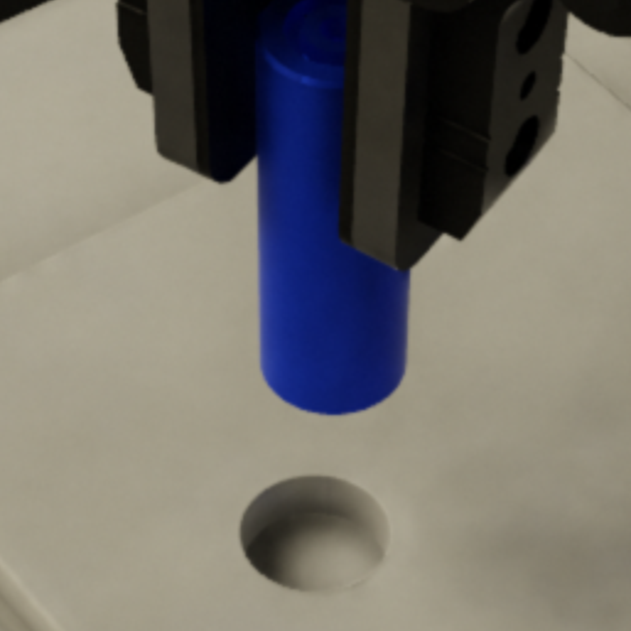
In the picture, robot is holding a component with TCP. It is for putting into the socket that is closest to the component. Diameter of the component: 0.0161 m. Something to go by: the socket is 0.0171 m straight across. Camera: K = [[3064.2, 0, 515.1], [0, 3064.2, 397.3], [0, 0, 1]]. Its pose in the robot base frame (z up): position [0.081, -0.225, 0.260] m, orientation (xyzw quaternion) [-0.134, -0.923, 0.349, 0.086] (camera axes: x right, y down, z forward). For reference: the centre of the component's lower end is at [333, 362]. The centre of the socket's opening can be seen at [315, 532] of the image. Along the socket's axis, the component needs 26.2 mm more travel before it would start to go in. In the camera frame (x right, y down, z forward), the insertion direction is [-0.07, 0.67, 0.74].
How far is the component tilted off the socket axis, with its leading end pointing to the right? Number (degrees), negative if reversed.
1

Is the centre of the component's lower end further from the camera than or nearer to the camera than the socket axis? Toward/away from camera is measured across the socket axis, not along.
Further

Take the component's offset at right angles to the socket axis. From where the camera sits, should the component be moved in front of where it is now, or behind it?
in front

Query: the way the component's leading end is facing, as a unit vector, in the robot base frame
[-0.02, -0.02, -1.00]

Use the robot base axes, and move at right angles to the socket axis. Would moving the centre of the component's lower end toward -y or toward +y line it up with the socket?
+y

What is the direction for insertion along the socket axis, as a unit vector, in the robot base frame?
[0.00, 0.00, -1.00]

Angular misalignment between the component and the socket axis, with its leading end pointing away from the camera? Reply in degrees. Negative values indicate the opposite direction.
1

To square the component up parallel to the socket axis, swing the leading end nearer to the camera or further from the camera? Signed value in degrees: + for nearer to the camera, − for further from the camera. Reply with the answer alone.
1

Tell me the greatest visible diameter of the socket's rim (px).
149

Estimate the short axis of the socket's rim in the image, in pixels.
115

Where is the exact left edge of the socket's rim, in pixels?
[240, 530]

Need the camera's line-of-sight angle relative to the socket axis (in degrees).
39
